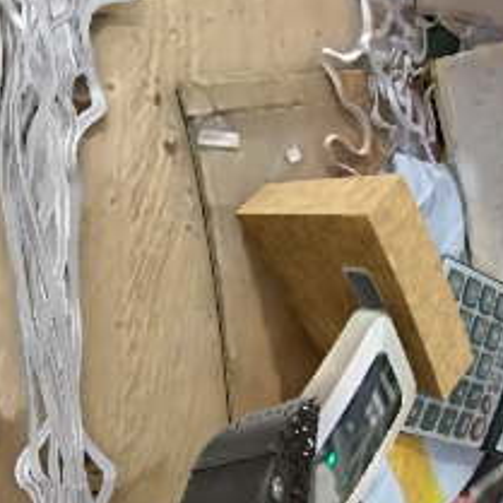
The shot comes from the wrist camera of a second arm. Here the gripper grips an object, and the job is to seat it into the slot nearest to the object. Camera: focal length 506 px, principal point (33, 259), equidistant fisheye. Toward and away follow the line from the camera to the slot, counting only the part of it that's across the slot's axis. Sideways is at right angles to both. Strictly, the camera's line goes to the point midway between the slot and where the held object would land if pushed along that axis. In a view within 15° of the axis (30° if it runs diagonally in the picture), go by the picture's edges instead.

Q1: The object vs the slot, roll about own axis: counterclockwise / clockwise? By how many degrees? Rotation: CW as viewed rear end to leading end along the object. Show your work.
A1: Across its leading end, its midline runs from (380, 347) to (405, 349)
Matched to the slot, that would run from (380, 347) to (404, 348)
So it's rolled about 2° clockwise
Answer: clockwise, 2 deg
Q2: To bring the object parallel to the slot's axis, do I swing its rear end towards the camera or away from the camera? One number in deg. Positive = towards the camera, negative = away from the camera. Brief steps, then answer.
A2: If it were straight, the object would be seen about 65° from end-on
It's seen about 56° from end-on
Its rear end leans 65 - 56 = 9° towards the camera, so its leading end points away from the camera
Answer: -9
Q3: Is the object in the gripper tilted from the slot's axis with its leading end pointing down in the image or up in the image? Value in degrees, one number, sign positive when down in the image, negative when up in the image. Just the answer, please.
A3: -10
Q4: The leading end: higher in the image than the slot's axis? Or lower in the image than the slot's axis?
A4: lower
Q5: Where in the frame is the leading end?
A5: (392, 348)
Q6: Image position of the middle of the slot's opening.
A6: (381, 324)
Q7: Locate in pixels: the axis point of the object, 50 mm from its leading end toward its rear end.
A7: (341, 437)
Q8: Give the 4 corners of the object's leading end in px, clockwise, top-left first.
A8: (361, 307), (387, 308), (418, 384), (394, 381)
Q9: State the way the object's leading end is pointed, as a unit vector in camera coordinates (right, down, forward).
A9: [0.70, -0.66, 0.27]
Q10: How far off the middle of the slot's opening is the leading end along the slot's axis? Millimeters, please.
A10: 3.9 mm
